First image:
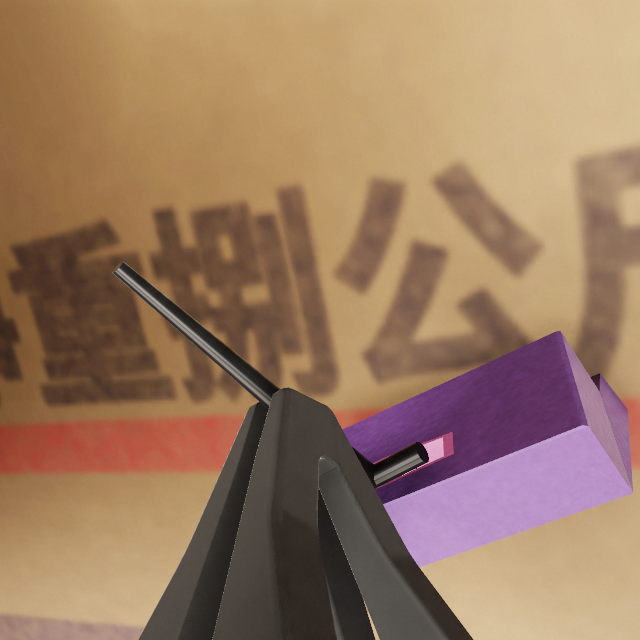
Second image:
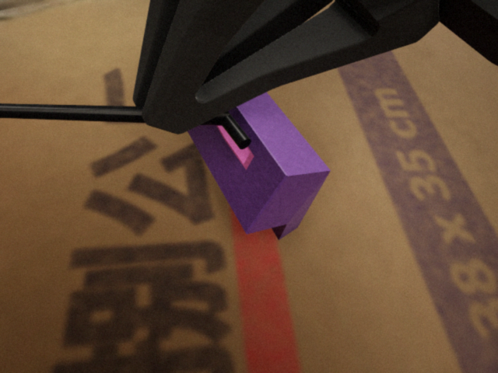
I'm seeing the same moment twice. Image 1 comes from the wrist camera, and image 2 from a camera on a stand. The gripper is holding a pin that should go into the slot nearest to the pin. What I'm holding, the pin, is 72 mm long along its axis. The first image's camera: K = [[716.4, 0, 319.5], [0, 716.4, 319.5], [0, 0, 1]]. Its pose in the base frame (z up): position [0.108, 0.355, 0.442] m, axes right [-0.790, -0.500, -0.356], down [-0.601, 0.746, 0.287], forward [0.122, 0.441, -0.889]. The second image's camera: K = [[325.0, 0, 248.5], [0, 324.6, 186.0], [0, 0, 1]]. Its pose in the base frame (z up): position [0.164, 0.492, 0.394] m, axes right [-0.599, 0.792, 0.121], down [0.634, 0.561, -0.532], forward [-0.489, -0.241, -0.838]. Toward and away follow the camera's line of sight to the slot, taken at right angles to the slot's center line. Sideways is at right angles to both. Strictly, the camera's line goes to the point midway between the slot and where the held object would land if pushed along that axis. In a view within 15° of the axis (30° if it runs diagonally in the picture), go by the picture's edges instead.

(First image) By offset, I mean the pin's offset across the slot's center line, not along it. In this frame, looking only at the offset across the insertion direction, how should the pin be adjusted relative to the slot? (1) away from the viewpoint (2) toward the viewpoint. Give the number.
1
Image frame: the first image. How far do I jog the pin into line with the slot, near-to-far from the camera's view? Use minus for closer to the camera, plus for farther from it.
+6 mm
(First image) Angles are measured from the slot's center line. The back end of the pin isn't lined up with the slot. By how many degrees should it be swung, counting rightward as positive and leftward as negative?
+7°
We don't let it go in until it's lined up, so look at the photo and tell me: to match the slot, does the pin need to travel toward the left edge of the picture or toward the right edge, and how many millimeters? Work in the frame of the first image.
Toward the right edge, 4 mm
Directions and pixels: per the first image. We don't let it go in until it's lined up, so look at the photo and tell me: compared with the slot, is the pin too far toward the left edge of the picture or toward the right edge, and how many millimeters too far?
Toward the left edge, 4 mm
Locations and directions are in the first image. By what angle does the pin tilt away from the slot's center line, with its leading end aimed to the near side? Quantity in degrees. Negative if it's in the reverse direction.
-1
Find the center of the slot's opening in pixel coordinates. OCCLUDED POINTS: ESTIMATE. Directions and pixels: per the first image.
(386, 470)
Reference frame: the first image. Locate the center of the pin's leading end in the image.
(376, 485)
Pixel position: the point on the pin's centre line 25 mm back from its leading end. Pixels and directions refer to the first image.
(299, 420)
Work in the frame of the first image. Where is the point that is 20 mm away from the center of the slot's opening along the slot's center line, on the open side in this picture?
(335, 412)
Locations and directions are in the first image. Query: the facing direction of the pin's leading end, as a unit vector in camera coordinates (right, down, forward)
[0.66, 0.62, 0.42]
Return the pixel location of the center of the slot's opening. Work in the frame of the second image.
(228, 130)
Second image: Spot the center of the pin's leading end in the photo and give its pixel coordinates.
(229, 117)
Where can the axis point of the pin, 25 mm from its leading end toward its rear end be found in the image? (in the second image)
(167, 115)
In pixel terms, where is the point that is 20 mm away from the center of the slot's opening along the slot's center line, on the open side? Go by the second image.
(179, 131)
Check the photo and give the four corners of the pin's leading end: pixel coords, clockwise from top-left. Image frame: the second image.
(212, 88), (253, 139), (247, 148), (207, 97)
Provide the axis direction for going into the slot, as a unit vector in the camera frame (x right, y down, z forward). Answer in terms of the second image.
[0.79, -0.11, 0.61]
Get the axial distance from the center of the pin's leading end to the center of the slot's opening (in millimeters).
3
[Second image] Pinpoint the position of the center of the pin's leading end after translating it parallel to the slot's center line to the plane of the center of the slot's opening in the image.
(235, 117)
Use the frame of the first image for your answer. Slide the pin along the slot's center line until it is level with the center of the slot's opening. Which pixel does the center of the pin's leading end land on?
(383, 493)
